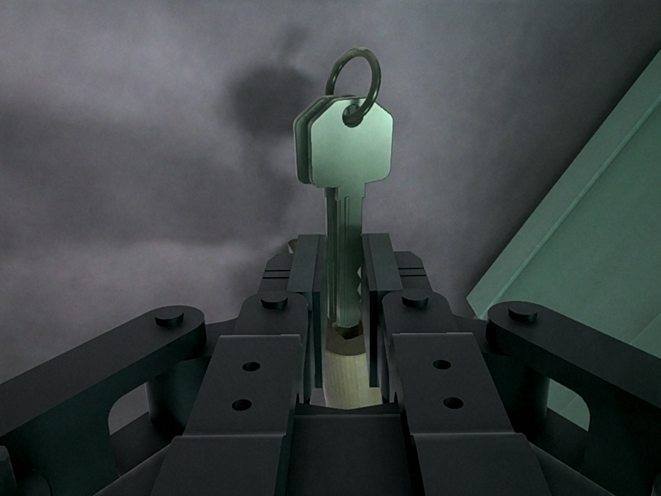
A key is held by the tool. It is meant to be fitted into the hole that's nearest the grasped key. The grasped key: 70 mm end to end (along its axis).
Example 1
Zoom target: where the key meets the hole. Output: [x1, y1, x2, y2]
[270, 240, 420, 390]
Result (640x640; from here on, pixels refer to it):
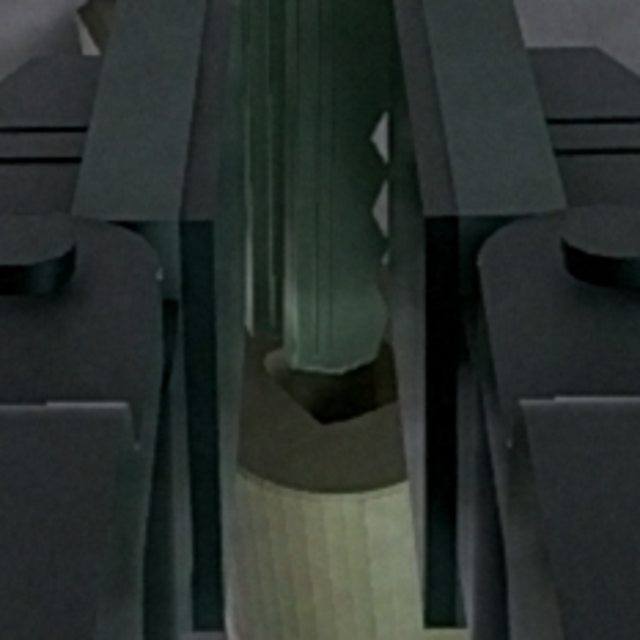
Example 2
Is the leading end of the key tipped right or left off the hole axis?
left
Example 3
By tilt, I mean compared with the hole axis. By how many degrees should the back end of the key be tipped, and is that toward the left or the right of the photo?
5°, toward the left.
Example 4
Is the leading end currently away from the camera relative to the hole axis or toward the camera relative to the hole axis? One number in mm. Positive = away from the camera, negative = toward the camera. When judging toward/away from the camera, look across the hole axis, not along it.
+0.2
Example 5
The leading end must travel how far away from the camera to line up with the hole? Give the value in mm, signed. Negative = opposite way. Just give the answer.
-0.2
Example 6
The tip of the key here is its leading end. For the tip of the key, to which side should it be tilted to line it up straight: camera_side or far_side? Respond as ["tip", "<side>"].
["tip", "far_side"]
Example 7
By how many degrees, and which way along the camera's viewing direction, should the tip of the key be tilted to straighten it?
16° away from the camera
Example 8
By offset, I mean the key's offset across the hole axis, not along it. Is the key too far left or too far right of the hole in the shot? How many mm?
Left, 1.8 mm
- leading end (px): (311, 351)
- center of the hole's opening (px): (342, 372)
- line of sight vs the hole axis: 40°
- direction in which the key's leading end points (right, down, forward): [0.01, 0.89, 0.45]
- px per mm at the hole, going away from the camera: 12.3
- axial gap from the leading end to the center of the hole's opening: 2.1 mm
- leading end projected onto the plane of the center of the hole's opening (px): (313, 373)
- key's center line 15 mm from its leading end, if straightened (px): (293, 184)
